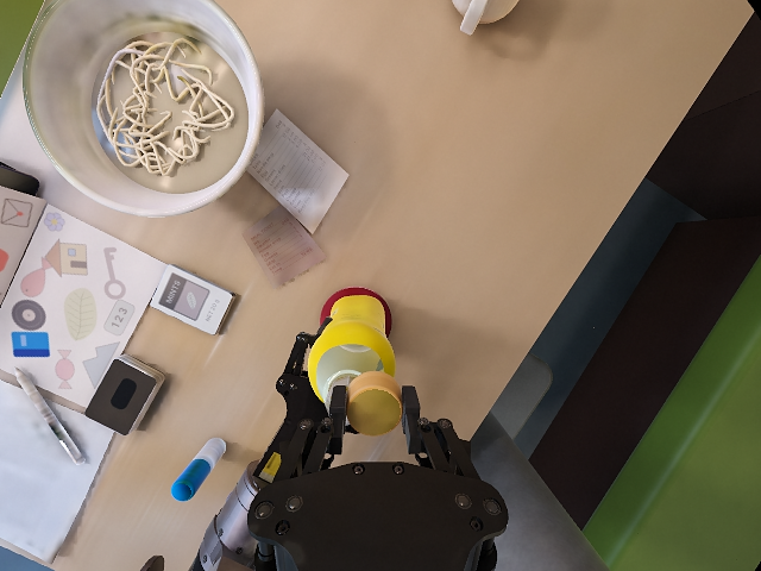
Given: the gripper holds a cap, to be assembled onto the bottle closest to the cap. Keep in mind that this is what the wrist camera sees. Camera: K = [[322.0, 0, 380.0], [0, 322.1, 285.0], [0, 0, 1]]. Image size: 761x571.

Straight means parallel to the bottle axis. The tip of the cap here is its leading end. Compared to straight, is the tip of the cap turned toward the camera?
Yes

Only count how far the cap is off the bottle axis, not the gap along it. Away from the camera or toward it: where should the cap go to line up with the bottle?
Away from it

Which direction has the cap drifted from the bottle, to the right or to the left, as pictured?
It has drifted to the right.

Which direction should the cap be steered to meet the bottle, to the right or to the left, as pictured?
It should be steered to the left.
